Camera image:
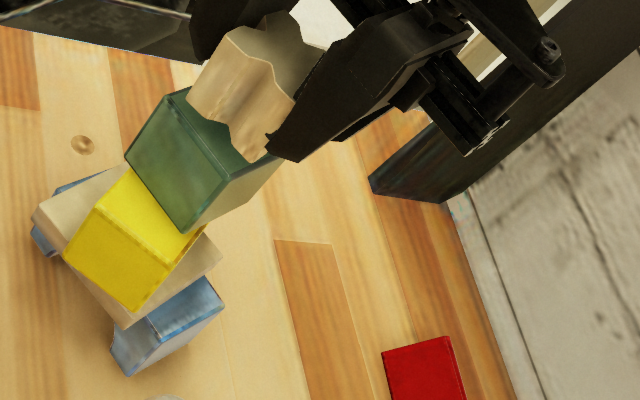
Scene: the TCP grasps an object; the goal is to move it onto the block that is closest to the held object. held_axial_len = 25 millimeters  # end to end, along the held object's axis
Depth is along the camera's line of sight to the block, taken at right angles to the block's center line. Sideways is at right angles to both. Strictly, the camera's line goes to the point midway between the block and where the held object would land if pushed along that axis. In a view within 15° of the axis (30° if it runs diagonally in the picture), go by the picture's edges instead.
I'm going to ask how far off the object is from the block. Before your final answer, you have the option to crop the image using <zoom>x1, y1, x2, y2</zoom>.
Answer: <zoom>70, 30, 340, 300</zoom>
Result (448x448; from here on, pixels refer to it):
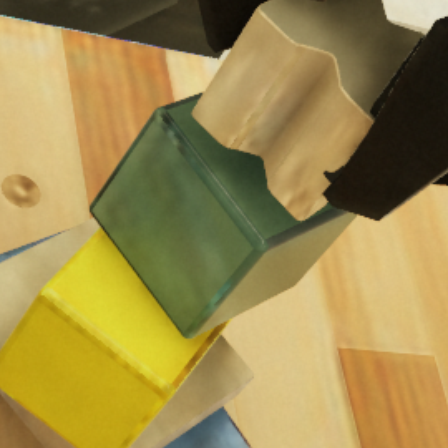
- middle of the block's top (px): [269, 152]
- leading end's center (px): [289, 139]
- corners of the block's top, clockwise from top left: [153, 105], [274, 64], [377, 196], [264, 249]
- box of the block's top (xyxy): [153, 64, 377, 249]
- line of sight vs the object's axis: 49°
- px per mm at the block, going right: 6.1
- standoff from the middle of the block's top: 8 mm
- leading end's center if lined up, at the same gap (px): [292, 123]
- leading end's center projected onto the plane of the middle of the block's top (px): [266, 168]

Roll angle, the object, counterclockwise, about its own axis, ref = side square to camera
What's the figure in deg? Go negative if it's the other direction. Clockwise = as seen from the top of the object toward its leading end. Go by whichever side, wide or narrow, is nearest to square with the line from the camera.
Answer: -14

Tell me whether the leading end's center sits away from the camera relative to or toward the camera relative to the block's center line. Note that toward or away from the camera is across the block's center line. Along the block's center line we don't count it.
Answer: toward

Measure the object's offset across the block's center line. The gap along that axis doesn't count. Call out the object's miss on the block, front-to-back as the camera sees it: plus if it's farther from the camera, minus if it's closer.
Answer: -4 mm

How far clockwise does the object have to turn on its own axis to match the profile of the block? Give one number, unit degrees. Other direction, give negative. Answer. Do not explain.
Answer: 8

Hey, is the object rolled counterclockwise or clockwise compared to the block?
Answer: counterclockwise

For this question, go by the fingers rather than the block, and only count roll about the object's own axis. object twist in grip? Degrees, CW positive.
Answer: -9°

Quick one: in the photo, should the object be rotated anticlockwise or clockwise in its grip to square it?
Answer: It should be rotated clockwise in its grip.
